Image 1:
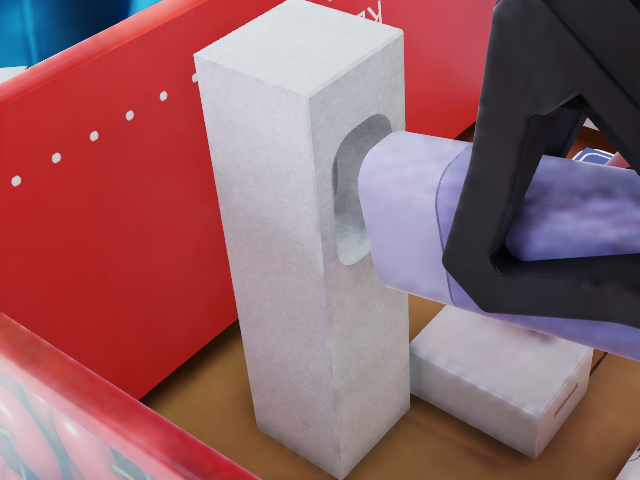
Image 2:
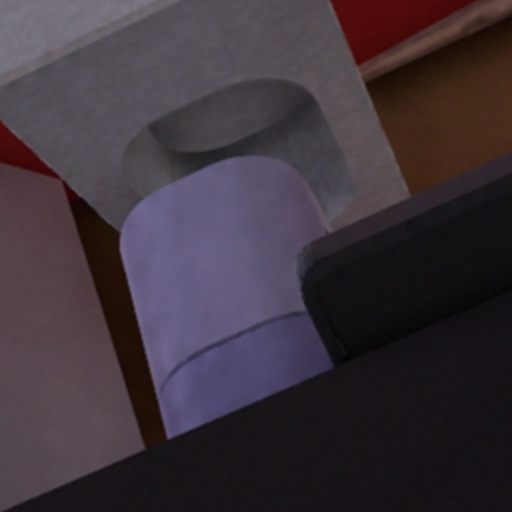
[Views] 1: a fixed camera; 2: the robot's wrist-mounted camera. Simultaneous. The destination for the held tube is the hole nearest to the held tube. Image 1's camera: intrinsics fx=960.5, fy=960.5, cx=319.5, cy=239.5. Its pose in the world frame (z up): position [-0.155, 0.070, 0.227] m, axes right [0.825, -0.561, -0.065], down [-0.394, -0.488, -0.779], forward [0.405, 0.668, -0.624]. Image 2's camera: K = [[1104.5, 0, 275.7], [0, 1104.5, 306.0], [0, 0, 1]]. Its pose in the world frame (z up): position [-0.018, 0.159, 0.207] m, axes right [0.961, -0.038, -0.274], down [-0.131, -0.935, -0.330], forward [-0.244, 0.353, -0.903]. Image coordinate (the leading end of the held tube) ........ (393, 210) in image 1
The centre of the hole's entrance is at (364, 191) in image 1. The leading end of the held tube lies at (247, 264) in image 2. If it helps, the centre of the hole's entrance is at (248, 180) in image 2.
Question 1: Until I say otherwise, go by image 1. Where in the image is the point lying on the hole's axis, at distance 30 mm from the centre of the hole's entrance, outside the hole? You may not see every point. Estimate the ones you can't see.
(474, 237)
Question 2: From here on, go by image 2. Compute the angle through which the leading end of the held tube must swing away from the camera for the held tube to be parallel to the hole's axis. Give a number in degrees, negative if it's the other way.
-10.2
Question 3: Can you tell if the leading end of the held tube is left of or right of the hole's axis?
left
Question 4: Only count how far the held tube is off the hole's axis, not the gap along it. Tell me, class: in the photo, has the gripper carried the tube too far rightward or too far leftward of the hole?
It has carried it too far leftward.
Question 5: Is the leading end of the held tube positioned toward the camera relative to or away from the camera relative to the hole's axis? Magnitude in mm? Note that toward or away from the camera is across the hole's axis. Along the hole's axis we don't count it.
toward, 0.5 mm
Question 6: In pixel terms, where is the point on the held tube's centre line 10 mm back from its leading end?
(270, 334)
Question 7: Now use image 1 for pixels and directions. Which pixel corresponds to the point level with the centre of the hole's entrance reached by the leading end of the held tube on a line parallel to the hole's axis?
(355, 194)
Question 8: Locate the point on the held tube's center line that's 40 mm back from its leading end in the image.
(555, 247)
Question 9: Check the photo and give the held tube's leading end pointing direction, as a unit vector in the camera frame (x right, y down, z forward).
[-0.76, -0.21, 0.62]
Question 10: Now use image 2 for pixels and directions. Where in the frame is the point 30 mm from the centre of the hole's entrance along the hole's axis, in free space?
(331, 410)
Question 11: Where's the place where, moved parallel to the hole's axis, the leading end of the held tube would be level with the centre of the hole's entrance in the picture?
(220, 187)
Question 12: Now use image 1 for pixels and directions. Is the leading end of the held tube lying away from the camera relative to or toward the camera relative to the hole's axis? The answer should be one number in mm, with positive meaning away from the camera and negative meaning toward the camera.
-3.1
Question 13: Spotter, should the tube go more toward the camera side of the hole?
No
